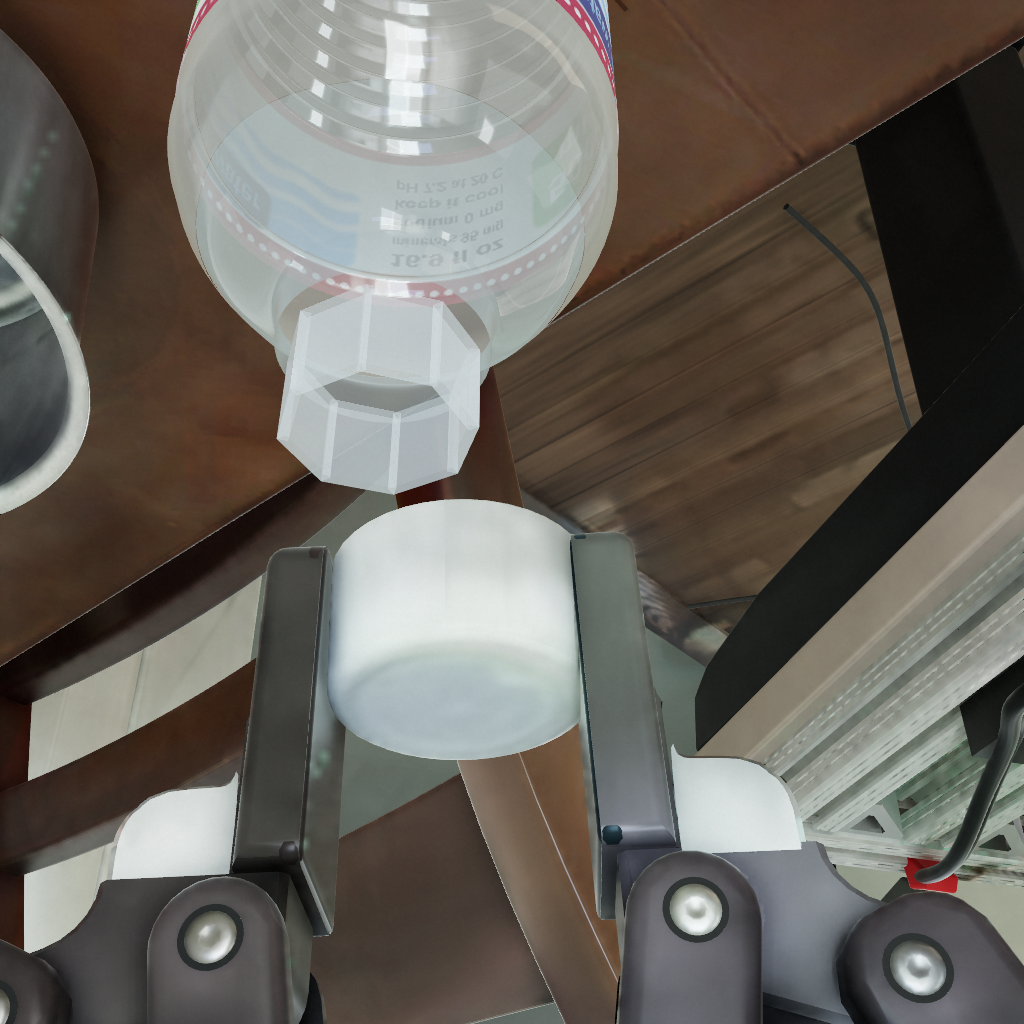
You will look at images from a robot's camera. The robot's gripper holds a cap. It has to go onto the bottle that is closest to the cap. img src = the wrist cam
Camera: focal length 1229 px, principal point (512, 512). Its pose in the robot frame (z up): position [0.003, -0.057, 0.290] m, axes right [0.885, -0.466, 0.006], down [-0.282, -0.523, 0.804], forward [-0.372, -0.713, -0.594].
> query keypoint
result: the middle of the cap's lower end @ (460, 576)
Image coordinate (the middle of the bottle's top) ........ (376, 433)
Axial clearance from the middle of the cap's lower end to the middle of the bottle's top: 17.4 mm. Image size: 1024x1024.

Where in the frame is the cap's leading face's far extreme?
(453, 644)
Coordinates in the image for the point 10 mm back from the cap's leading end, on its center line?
(461, 650)
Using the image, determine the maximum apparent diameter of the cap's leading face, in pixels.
257 px
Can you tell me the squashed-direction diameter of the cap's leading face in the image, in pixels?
146 px
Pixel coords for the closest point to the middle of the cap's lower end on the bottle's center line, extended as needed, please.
(367, 551)
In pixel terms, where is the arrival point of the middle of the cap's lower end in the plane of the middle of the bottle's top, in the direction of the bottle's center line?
(463, 460)
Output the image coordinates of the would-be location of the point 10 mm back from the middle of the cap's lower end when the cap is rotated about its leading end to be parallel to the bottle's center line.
(459, 651)
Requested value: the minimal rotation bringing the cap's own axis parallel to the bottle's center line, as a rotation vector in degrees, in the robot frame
[0, -2, 0]
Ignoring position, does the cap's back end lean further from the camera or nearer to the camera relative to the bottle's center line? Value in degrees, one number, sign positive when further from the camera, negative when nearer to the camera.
-1
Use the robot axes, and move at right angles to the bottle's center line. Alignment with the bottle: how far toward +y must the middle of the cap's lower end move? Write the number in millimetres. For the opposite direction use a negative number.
9.5
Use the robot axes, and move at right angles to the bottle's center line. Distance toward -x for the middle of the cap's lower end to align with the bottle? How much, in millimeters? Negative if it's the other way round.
6.7
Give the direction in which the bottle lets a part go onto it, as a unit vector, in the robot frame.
[0.00, 0.00, -1.00]
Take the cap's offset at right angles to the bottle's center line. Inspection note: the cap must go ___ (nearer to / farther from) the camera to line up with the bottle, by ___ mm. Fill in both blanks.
Nearer to, 4.3 mm
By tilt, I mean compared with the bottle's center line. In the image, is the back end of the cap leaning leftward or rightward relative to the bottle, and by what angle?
Rightward, 2°
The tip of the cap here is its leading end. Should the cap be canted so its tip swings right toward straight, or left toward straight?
Right
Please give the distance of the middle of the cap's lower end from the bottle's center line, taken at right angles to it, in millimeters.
11.6 mm
